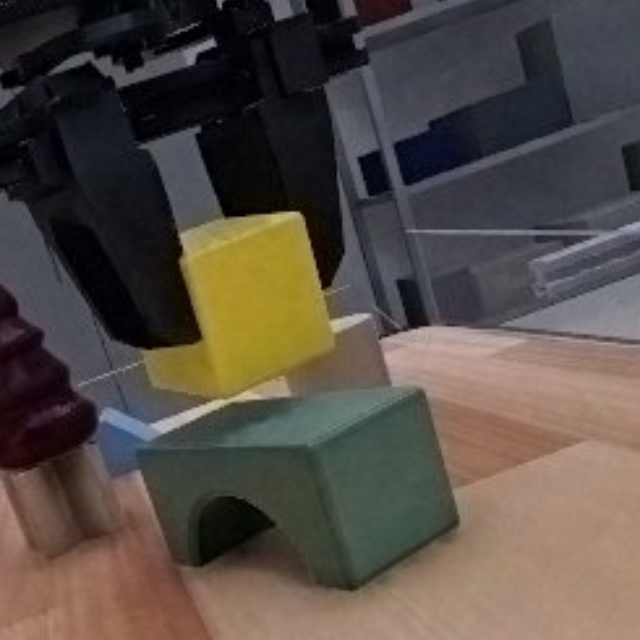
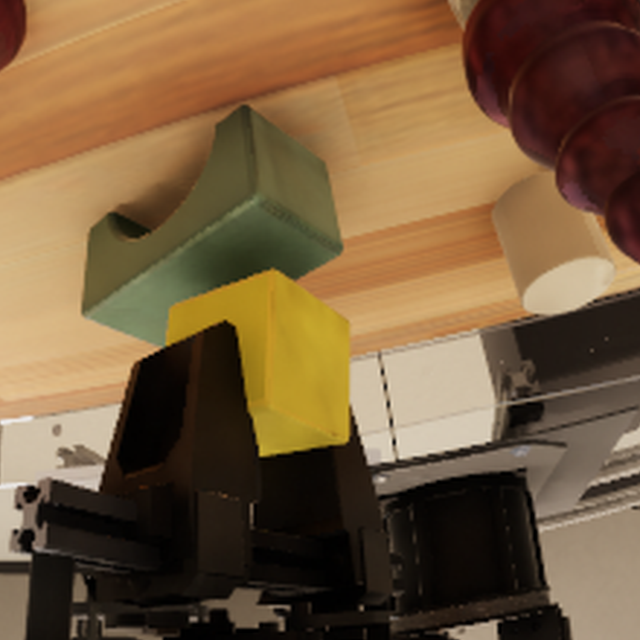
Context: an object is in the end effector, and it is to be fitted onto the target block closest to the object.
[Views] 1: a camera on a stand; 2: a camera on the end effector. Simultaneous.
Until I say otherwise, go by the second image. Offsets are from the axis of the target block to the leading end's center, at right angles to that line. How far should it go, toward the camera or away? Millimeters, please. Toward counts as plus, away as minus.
-3 mm
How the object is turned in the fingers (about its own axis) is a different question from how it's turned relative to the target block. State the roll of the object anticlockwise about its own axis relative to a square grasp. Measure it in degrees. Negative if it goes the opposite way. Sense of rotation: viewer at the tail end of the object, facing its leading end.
-2
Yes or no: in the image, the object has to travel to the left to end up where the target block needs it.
Yes
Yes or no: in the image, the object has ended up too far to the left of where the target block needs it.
No
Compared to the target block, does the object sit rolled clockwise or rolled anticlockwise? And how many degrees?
Clockwise, 5°
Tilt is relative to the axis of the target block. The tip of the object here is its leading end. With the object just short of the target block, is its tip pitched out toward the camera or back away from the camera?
Out toward the camera
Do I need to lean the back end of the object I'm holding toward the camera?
Yes.
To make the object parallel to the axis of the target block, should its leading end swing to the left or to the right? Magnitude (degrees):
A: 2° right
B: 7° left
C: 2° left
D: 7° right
B
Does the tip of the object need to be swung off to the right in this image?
No.
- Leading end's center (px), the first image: [242, 369]
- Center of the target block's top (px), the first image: [263, 417]
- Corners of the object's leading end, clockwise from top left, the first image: [151, 389], [257, 341], [339, 349], [223, 403]
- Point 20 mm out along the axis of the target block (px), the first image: [232, 322]
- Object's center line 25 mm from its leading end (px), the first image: [211, 253]
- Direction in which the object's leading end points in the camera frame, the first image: [0.28, 0.89, 0.37]
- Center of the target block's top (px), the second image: [204, 289]
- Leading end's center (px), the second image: [261, 312]
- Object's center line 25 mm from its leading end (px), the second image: [255, 420]
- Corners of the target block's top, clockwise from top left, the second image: [78, 318], [255, 196], [347, 254], [168, 353]
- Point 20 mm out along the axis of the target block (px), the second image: [206, 366]
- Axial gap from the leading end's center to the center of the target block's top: 9 mm
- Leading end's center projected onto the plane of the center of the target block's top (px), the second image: [258, 279]
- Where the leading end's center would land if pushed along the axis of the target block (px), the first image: [254, 408]
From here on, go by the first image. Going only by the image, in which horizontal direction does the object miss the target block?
Leftward
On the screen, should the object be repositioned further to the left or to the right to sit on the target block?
It should be repositioned further to the right.
